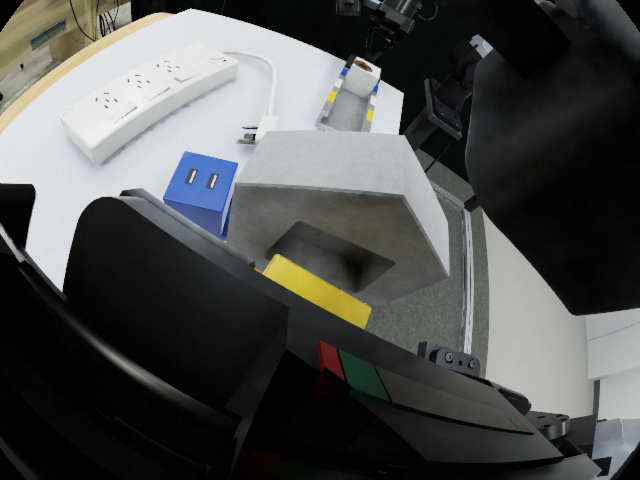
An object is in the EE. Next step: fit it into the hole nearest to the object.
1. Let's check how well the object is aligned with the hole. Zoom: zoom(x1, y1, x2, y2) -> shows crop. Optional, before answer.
zoom(230, 170, 470, 410)
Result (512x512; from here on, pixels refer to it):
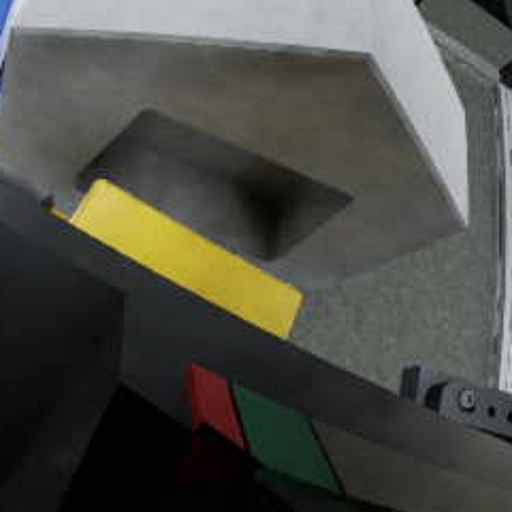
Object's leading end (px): (170, 256)
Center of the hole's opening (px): (209, 197)
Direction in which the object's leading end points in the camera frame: [0.41, -0.79, 0.45]
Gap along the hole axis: 13.8 mm
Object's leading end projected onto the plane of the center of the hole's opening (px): (185, 199)
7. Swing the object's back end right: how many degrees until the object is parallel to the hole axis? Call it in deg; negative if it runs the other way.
11
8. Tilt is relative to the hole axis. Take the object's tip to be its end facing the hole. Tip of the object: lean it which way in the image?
Left
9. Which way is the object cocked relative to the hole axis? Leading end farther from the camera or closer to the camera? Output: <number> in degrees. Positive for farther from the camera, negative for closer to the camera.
-3
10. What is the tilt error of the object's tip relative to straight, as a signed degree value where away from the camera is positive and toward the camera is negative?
-3°
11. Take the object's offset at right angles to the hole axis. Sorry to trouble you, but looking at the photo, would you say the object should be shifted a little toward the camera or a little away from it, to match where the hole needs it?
toward
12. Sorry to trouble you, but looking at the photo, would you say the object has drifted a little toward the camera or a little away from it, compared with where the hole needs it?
away
